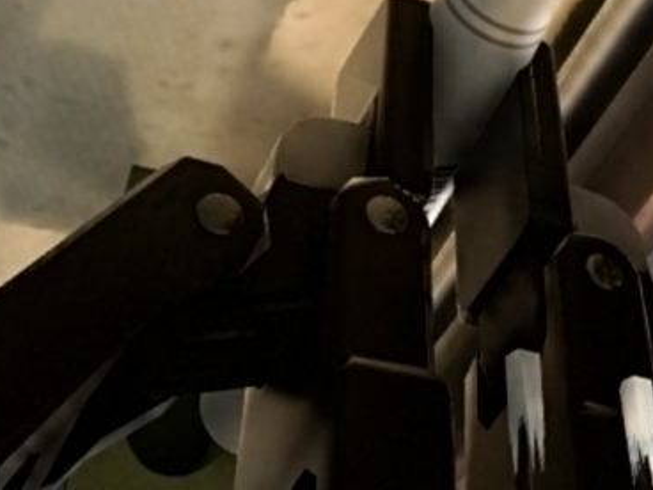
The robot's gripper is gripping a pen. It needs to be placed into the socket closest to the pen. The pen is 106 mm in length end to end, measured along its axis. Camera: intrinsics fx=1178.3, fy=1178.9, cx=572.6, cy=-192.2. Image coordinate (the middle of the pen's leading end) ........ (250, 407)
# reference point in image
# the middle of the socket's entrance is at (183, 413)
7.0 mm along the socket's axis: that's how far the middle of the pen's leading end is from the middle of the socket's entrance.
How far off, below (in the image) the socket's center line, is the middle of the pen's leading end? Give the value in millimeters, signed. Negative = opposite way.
-1
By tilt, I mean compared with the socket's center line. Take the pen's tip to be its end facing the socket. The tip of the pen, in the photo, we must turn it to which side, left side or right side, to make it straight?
right
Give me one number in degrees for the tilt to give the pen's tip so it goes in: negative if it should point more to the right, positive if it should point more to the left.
-6°
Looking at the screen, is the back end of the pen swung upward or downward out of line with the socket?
upward
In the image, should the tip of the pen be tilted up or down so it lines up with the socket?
up
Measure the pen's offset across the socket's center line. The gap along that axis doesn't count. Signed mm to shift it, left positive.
10 mm
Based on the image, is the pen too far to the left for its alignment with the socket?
No
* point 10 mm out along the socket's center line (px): (194, 406)
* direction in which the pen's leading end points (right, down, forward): [-0.47, 0.80, 0.37]
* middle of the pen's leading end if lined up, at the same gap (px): (190, 408)
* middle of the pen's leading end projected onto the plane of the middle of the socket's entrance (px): (241, 412)
